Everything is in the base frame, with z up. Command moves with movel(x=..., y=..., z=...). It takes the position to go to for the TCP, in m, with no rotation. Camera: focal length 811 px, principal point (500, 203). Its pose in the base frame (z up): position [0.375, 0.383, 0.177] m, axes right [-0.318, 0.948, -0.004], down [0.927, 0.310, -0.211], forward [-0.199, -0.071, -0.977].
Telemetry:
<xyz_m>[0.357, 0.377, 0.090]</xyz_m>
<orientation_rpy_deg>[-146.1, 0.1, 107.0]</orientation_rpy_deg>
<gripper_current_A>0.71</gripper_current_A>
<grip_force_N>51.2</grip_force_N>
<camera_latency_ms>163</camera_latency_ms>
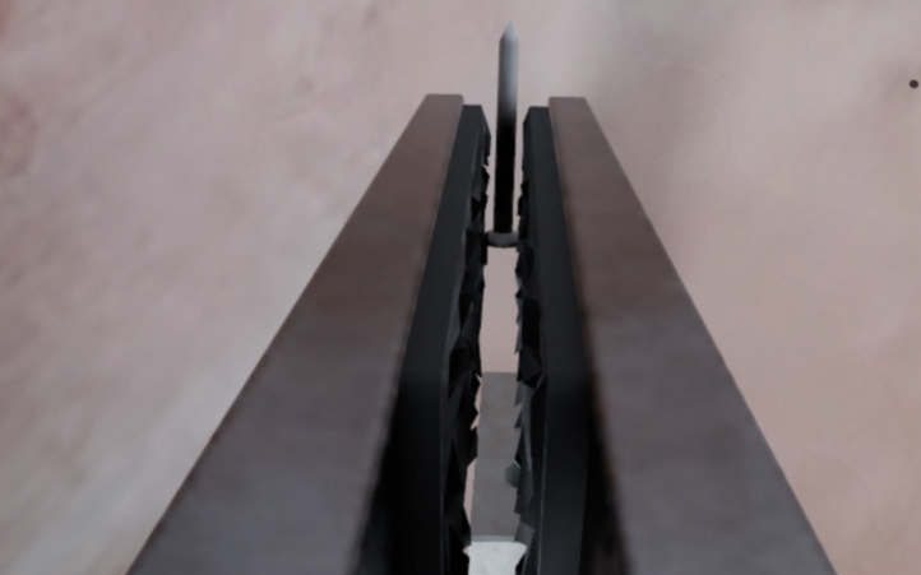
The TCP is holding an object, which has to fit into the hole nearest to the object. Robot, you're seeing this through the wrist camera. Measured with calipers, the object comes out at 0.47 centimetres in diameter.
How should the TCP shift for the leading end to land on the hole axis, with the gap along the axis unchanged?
movel(x=0.353, y=0.380, z=0.085)
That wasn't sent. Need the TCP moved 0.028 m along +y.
movel(x=0.357, y=0.405, z=0.090)
